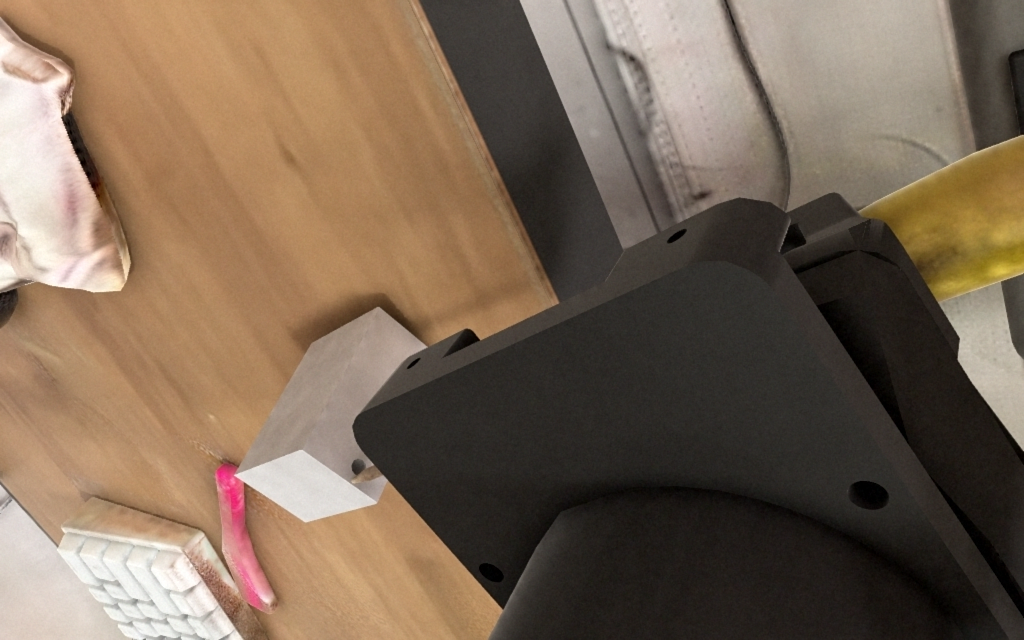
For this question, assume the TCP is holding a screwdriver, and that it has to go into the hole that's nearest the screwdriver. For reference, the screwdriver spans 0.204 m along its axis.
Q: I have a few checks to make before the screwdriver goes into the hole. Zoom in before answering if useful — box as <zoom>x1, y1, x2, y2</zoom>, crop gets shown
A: <zoom>310, 440, 410, 540</zoom>
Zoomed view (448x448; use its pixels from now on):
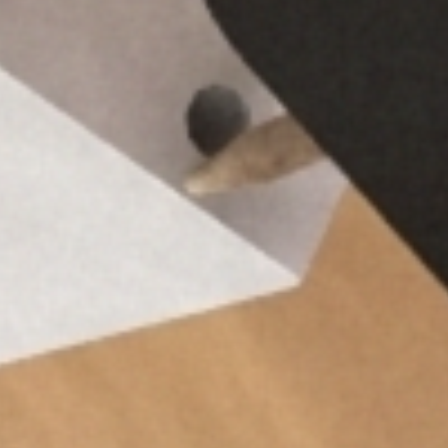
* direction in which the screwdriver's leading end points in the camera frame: [-0.73, 0.37, 0.57]
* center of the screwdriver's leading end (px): (194, 183)
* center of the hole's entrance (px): (219, 122)
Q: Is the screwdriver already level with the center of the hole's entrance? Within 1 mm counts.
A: yes
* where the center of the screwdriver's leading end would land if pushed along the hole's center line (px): (192, 184)
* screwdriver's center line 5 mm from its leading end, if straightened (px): (233, 171)
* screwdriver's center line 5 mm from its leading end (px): (239, 164)
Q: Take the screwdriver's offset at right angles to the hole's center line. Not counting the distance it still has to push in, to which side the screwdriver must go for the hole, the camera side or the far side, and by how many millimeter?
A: To the far side, 3 mm.
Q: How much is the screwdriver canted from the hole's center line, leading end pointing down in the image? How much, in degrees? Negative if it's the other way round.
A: 4
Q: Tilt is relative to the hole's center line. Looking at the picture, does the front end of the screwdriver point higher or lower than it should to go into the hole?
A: lower
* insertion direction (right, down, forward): [-0.67, 0.29, 0.69]
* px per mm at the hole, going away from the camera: 12.1
